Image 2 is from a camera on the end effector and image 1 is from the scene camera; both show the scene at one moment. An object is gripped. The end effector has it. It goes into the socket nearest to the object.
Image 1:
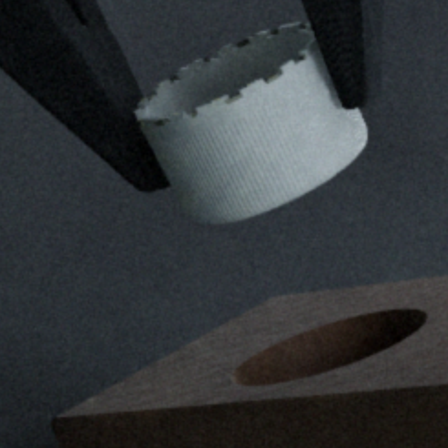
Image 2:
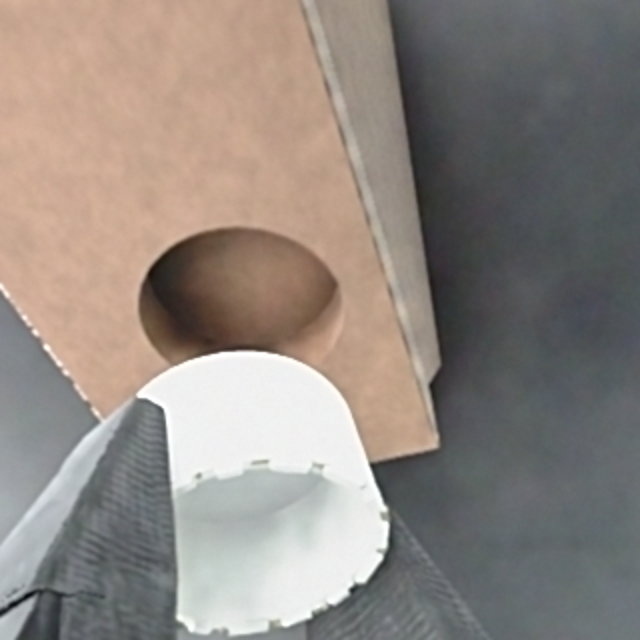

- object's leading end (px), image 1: [280, 178]
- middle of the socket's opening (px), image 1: [329, 346]
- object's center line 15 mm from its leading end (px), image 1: [236, 89]
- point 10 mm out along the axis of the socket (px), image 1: [309, 285]
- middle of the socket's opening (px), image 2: [241, 315]
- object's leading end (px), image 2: [232, 441]
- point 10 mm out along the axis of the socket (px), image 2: [238, 359]
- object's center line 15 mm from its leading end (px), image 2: [249, 534]
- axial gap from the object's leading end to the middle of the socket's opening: 27 mm
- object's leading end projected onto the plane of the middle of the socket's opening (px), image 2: [240, 305]
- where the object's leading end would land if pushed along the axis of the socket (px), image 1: [335, 346]
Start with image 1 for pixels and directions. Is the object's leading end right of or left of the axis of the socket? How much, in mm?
right, 1 mm
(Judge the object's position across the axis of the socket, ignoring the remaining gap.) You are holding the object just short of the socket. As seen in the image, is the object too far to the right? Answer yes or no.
Yes
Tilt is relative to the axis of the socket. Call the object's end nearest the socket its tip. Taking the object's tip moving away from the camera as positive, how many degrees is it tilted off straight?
7.2°
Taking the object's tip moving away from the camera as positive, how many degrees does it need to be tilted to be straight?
-7.2°
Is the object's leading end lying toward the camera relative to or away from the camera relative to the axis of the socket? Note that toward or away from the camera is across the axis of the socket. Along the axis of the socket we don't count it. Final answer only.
toward
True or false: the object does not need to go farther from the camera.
False
